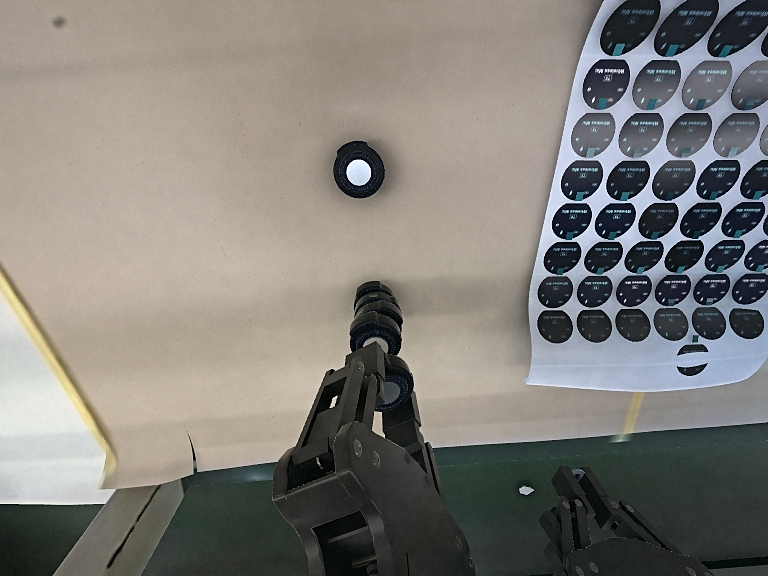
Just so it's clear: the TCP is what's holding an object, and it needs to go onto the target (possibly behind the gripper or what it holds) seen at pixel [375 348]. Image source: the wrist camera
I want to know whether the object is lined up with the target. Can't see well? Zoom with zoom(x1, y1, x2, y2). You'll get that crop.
zoom(350, 320, 450, 420)
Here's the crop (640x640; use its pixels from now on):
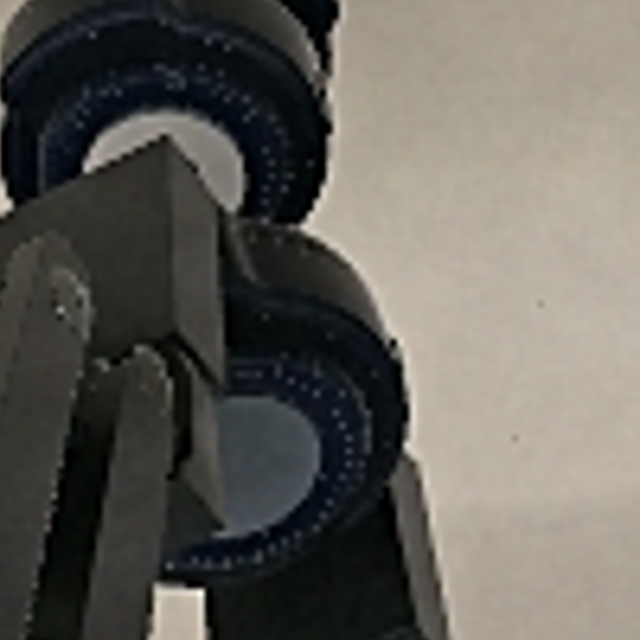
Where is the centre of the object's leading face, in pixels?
[199, 355]
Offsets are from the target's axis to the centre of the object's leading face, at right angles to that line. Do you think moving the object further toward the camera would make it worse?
No
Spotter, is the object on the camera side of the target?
No
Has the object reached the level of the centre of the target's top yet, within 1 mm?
No
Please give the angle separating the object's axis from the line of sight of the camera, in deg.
41°
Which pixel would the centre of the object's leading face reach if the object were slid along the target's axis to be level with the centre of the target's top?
[195, 241]
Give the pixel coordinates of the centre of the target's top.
[163, 183]
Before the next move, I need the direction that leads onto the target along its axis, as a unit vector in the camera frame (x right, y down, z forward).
[-0.03, -0.43, 0.90]
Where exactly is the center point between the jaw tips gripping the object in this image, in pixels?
[207, 376]
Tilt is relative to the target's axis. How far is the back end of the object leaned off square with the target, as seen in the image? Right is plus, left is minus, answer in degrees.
8°
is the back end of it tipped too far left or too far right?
right
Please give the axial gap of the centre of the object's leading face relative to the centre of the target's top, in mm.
14.8 mm
